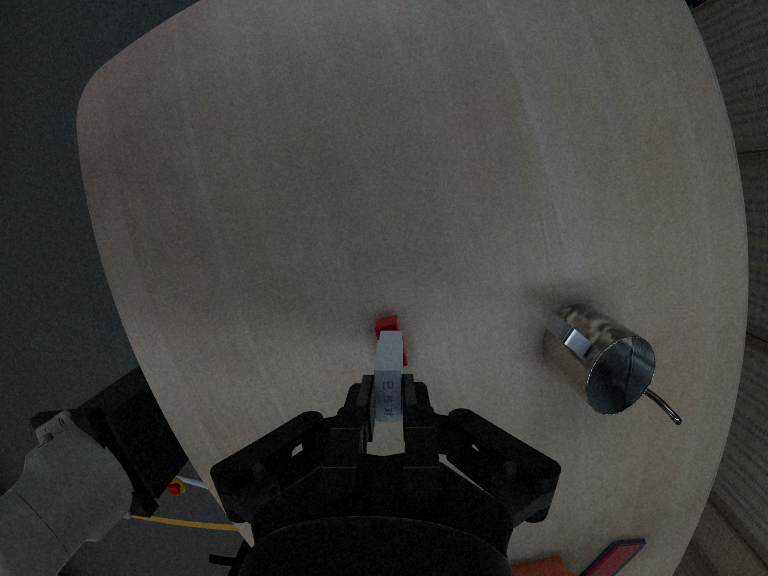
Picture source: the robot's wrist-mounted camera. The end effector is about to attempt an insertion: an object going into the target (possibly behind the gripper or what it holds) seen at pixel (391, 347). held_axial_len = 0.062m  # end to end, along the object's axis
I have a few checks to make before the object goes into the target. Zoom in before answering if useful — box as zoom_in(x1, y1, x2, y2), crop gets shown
zoom_in(330, 280, 460, 410)
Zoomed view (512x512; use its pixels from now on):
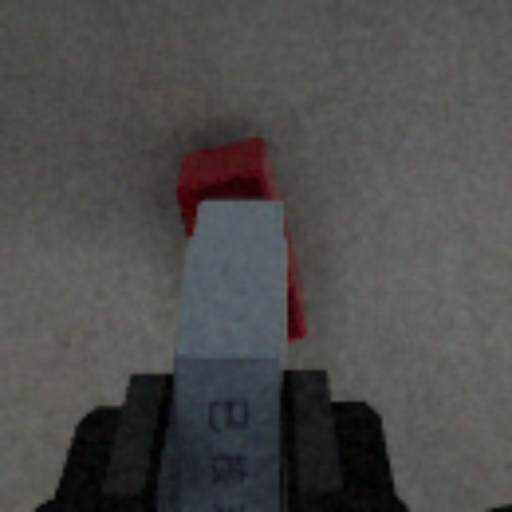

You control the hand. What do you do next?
Roll the object 13.3° anticlockwise, as seen from its back end. Move the object 3 mm further from the camera. Then guide it straight in.

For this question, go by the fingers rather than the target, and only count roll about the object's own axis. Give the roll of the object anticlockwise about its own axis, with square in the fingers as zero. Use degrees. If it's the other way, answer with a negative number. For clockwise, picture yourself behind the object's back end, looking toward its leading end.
-1.2

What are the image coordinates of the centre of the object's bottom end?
[242, 289]

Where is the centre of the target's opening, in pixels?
[241, 264]

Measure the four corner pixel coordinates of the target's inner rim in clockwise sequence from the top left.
[179, 191], [259, 172], [302, 335], [225, 352]

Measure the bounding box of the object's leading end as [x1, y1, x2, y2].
[198, 199, 284, 374]

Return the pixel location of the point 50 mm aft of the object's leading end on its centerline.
[232, 421]

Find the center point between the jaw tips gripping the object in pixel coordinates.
[230, 452]

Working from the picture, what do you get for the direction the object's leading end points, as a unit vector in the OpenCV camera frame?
[0.05, -0.22, 0.98]

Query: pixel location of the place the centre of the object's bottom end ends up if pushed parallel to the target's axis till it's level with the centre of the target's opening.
[245, 249]
